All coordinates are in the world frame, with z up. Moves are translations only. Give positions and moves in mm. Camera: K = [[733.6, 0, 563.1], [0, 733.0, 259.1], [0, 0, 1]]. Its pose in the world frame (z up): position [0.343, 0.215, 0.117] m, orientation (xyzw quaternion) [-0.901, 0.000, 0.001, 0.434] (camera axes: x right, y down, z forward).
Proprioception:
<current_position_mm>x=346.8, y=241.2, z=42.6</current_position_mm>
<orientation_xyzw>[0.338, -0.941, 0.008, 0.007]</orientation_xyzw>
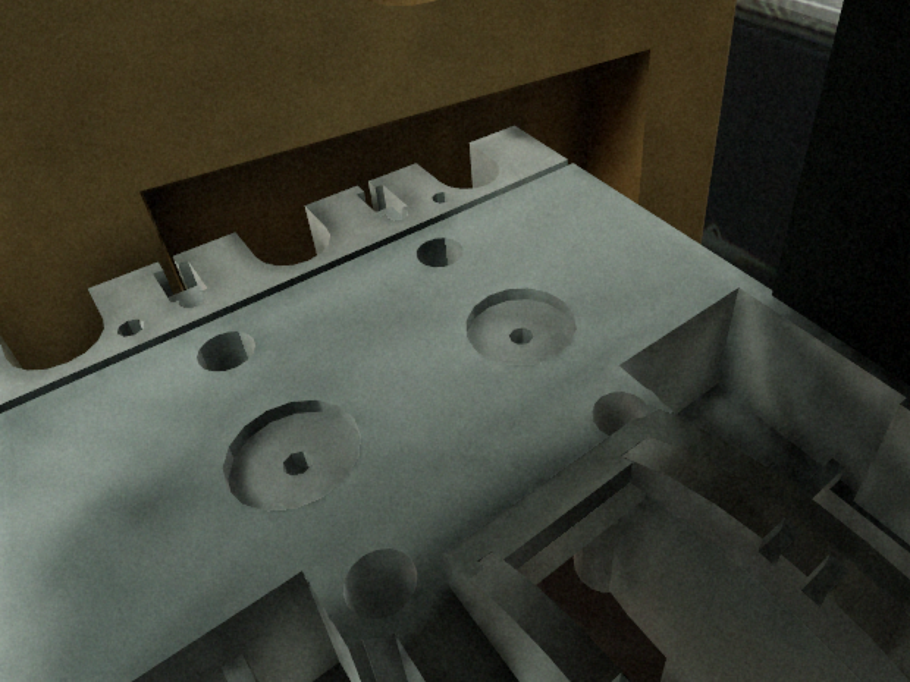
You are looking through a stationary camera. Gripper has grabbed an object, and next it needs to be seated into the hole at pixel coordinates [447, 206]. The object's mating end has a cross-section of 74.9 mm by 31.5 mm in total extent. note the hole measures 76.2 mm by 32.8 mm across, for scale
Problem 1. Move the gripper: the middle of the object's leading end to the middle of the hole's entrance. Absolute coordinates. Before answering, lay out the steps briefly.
Now at x=346.8, y=241.2, z=42.6
Move by x=18.4, y=19.2, z=3.9
x: 346.8 + 18.4 = 365.2
y: 241.2 + 19.2 = 260.4
z: 42.6 + 3.9 = 46.5
Answer: x=365.2, y=260.4, z=46.5
